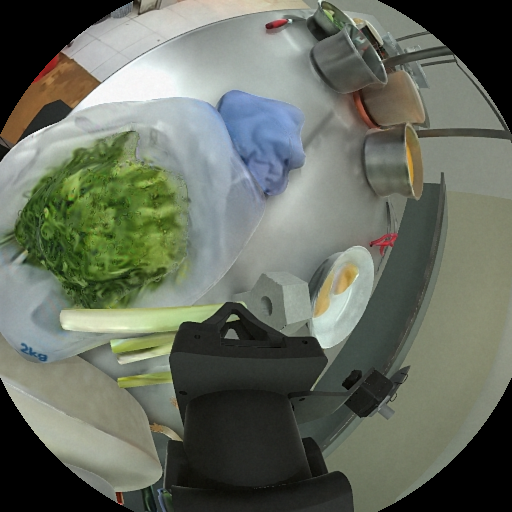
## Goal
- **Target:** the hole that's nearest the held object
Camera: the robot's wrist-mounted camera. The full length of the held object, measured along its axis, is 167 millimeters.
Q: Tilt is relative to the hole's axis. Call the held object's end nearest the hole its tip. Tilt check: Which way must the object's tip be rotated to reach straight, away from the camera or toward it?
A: The tip must be rotated 2° away from the camera.
